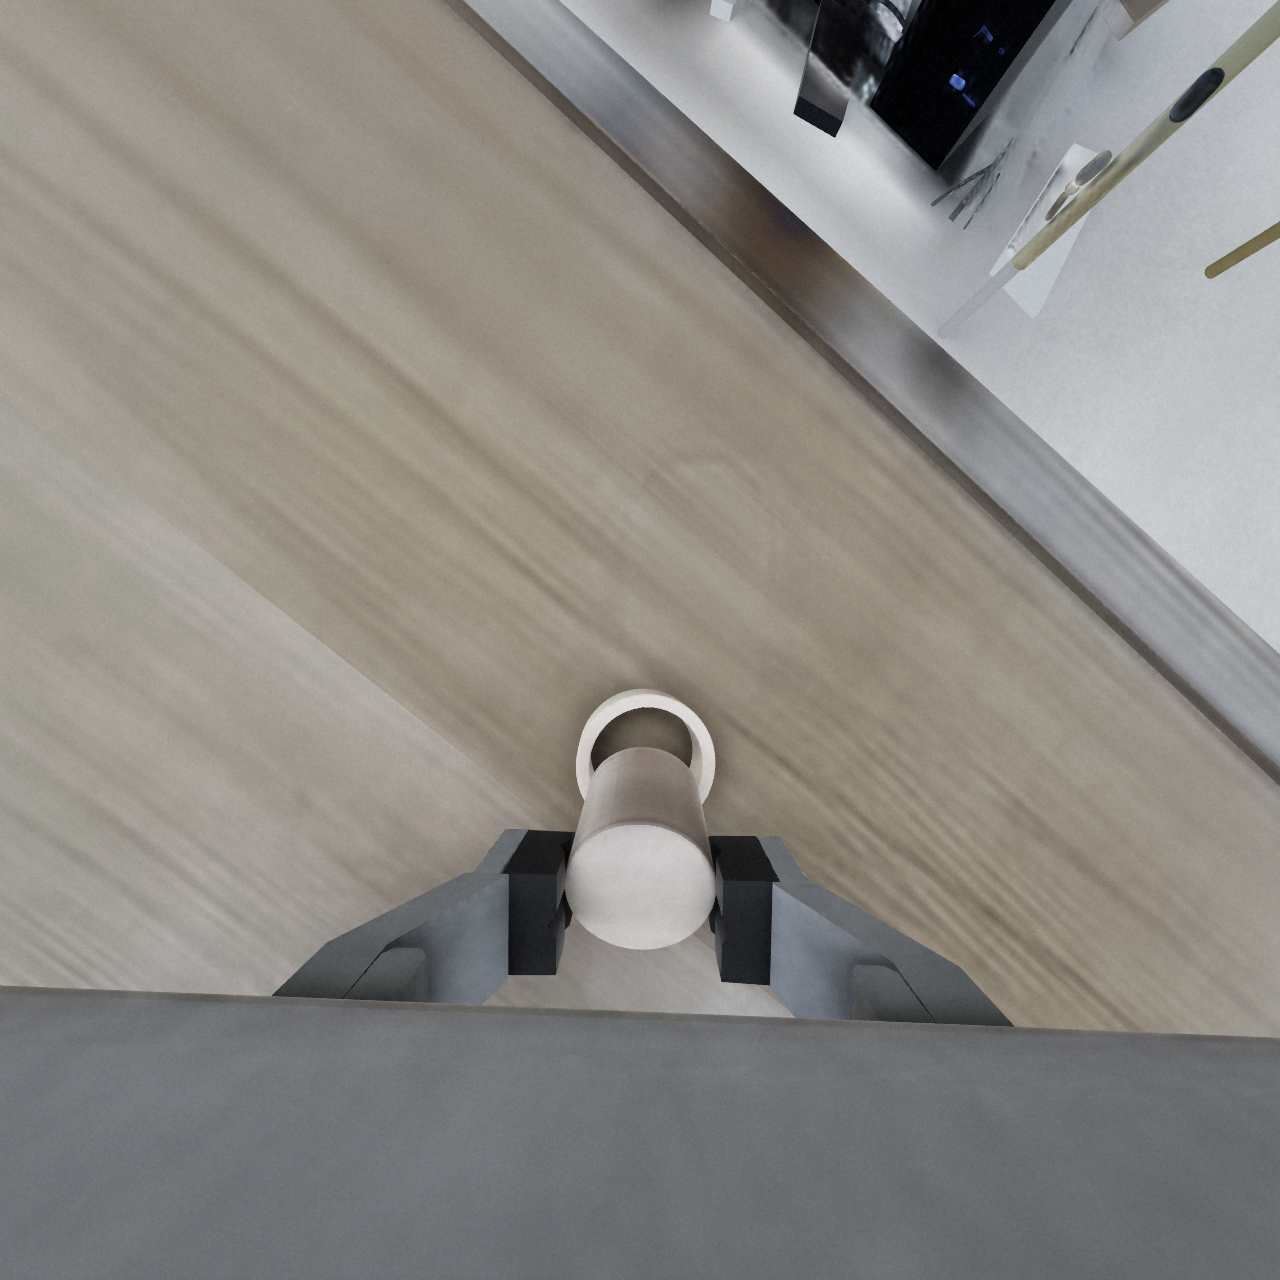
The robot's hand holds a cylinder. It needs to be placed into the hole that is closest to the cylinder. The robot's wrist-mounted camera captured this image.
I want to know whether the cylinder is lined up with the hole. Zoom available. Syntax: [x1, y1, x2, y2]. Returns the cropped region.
[490, 640, 820, 970]
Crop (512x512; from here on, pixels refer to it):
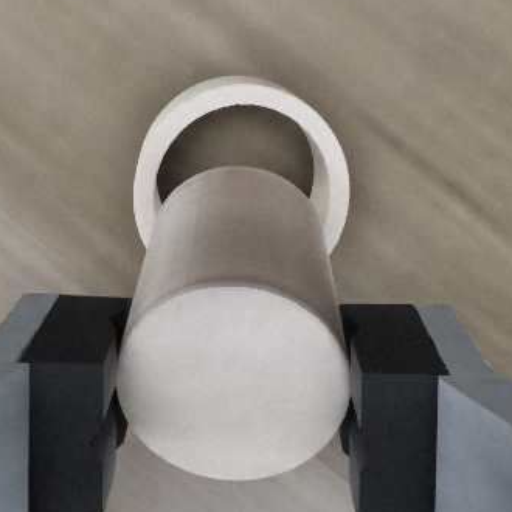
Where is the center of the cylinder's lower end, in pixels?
(238, 241)
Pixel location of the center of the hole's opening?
(243, 194)
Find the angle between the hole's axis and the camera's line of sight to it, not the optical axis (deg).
18.4
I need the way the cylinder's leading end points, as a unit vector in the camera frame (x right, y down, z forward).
[0.03, -0.22, 0.97]
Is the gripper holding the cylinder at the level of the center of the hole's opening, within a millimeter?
No
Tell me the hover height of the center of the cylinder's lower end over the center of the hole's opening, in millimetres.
8.1
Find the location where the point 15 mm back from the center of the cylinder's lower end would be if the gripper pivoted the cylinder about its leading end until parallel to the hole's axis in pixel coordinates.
(249, 282)
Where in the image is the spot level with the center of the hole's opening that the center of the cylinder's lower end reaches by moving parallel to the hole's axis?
(233, 224)
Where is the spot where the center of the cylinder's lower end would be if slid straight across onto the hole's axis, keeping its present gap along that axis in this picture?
(249, 209)
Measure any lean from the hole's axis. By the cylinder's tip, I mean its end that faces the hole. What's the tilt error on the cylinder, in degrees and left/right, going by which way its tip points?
10.9° right
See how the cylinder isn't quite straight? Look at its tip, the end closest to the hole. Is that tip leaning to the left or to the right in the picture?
Right
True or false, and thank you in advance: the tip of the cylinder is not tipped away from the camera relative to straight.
True
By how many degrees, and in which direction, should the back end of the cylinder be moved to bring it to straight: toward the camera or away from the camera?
11.2°, toward the camera
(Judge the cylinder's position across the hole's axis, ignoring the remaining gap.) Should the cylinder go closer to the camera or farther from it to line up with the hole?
Closer
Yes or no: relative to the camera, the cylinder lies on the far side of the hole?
Yes
